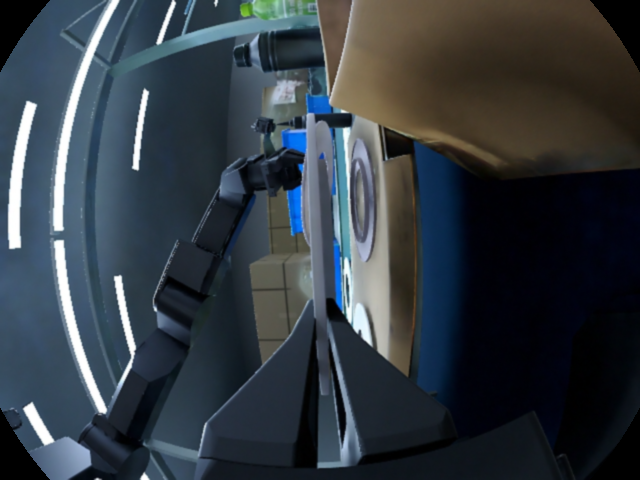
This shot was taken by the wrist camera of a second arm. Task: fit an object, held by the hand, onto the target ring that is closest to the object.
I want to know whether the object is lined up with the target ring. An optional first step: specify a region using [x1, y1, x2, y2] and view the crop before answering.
[240, 80, 450, 290]
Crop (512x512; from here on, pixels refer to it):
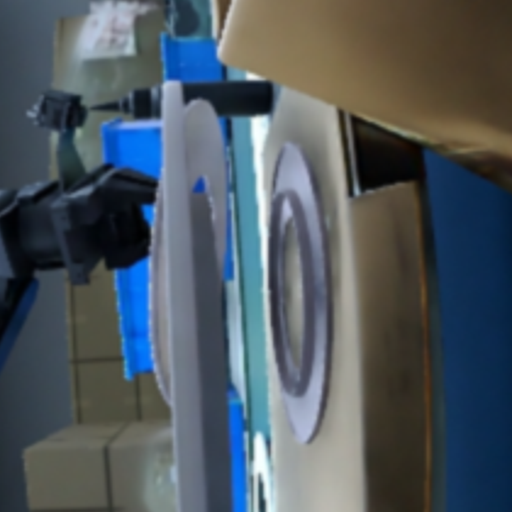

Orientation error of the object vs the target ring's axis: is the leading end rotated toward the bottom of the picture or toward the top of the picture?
Down

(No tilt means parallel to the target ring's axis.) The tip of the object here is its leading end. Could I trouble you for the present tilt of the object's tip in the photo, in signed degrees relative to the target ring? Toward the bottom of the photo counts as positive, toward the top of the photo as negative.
+8°

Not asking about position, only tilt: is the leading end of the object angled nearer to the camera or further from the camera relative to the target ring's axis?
Nearer

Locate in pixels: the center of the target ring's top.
(282, 293)

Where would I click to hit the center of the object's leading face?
(200, 254)

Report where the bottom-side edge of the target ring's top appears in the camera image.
(286, 396)

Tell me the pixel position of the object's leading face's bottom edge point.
(188, 404)

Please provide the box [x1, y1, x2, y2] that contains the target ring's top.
[267, 188, 302, 397]

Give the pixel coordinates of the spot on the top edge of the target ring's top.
(276, 189)

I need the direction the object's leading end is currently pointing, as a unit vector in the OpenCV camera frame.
[0.97, 0.12, -0.19]

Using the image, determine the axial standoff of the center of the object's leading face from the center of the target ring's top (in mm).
52.5 mm

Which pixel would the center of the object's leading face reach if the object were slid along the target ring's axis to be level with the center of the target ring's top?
(281, 250)
